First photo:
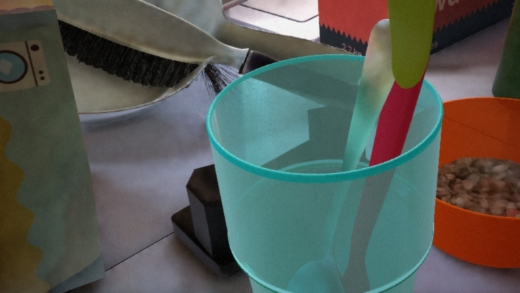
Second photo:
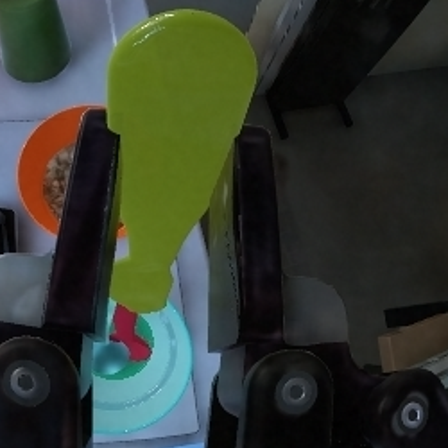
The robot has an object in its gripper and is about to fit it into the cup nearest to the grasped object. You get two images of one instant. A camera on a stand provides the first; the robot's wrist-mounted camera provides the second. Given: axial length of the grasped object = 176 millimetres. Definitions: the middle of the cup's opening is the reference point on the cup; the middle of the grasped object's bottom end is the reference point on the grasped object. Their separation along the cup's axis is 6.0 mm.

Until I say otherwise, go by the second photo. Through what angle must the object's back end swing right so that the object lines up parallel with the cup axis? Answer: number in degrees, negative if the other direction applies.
0
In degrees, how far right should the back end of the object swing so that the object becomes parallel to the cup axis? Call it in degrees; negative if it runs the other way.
0
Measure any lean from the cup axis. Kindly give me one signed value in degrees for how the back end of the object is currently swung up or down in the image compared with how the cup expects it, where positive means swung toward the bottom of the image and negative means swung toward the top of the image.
-10°
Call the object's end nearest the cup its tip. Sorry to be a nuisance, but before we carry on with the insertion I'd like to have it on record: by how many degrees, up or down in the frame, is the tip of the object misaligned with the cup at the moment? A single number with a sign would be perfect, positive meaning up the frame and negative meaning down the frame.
-10°
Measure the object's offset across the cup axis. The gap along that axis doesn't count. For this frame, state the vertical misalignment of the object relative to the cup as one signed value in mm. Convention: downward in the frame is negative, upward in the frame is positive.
+23.3 mm
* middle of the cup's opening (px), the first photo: (321, 106)
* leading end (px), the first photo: (402, 87)
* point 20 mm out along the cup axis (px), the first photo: (318, 56)
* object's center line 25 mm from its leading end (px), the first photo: (414, 18)
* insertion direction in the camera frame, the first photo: [0.10, 0.83, 0.55]
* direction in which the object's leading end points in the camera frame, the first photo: [-0.05, 0.88, 0.48]
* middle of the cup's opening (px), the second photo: (107, 355)
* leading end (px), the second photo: (142, 312)
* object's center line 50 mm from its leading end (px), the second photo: (149, 287)
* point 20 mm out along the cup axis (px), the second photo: (105, 359)
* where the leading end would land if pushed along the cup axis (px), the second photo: (142, 313)
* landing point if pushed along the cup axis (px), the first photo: (401, 102)
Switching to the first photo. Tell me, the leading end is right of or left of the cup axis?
right
